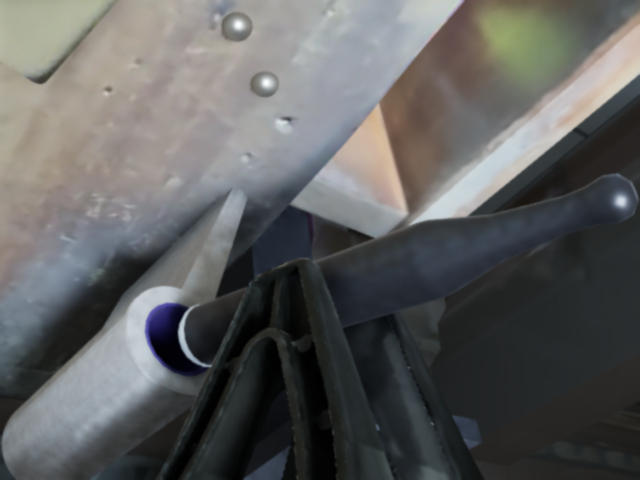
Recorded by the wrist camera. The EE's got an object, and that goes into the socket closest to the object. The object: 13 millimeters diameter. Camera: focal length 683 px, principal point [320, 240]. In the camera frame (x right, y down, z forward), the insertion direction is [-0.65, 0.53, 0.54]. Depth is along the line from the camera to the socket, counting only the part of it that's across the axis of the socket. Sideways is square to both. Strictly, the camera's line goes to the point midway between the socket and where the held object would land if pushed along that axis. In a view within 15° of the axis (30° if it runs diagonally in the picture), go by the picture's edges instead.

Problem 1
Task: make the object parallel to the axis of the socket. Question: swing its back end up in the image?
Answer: yes

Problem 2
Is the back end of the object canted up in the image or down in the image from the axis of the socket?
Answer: down

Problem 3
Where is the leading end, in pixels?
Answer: [197, 338]

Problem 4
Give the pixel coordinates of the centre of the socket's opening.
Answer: [181, 338]

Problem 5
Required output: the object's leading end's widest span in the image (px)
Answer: 58 px

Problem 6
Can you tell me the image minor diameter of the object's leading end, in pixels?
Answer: 43 px

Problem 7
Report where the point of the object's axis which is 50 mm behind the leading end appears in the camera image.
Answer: [393, 272]

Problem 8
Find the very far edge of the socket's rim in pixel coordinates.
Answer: [201, 321]

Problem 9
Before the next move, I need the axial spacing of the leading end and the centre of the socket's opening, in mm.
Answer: 4 mm

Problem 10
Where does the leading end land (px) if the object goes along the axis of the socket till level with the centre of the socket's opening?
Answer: [185, 347]

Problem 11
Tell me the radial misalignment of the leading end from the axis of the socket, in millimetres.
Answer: 2 mm
